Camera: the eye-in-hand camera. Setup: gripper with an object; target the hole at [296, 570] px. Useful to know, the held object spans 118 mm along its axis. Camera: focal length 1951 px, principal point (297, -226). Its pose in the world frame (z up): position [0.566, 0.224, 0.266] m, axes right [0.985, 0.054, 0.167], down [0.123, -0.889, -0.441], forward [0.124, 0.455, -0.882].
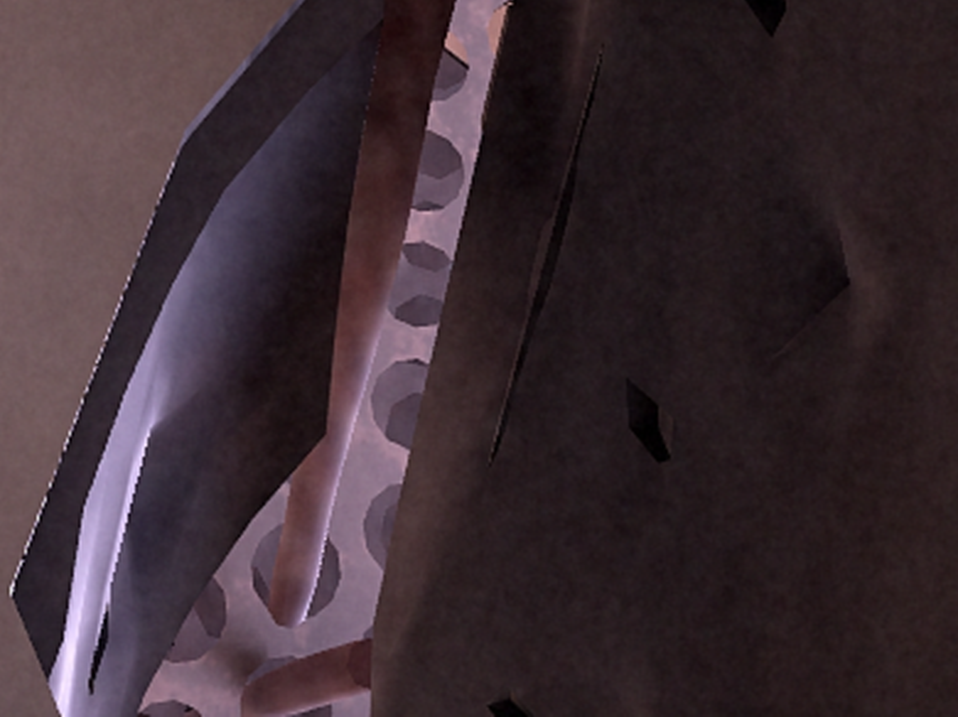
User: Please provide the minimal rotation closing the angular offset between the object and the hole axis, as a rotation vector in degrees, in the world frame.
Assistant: [7, 7, 0]
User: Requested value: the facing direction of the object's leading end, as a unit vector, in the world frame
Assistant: [0.13, -0.12, -0.98]
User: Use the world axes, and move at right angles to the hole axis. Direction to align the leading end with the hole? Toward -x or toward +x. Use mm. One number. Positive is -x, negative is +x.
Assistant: -2.4
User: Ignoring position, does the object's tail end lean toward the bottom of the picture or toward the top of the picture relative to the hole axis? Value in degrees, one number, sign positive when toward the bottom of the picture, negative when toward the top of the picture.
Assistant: -7
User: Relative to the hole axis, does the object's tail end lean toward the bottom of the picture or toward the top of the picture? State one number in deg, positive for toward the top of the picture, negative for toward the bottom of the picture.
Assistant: 7
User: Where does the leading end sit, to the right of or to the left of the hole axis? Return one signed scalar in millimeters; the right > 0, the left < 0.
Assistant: -2.6
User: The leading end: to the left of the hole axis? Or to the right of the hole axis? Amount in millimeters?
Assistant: Left, 2.6 mm
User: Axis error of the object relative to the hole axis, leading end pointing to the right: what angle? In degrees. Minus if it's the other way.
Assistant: 7
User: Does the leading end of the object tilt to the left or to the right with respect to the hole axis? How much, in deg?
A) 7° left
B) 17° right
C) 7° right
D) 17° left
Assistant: C
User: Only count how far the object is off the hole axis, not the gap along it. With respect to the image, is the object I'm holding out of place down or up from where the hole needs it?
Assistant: down
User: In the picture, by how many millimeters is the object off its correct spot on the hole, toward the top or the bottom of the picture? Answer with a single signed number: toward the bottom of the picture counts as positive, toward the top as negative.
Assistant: +3.7 mm
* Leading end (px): (288, 607)
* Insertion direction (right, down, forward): [-0.17, 0.44, 0.88]
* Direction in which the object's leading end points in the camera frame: [-0.04, 0.55, 0.83]
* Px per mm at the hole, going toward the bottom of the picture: 12.2
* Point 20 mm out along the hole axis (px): (338, 550)
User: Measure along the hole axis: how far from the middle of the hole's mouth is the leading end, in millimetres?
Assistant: Can't tell exactly from nearly end-on: roughly 1 to 20 mm. A side view would settle it.
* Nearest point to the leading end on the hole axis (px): (319, 559)
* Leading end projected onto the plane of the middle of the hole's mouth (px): (266, 615)
